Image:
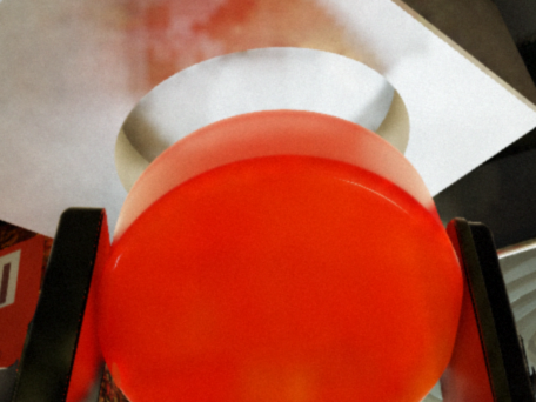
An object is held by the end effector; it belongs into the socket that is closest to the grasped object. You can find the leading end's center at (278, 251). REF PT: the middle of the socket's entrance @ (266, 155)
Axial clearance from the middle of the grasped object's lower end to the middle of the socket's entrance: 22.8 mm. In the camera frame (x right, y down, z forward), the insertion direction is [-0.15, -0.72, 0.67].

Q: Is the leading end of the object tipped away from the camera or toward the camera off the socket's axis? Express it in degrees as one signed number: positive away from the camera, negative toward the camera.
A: 26
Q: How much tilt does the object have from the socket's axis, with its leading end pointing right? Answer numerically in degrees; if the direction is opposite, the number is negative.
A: 2
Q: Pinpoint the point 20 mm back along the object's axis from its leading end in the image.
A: (281, 317)
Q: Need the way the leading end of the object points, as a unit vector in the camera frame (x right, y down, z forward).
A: [-0.08, -0.36, 0.93]
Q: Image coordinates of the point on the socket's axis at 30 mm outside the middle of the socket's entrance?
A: (283, 286)
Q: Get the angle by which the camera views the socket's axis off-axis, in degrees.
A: 49 deg
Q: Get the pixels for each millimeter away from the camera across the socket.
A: 3.3
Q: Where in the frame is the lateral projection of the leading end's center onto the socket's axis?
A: (278, 251)
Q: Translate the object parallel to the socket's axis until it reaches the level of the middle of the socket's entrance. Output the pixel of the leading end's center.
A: (266, 154)
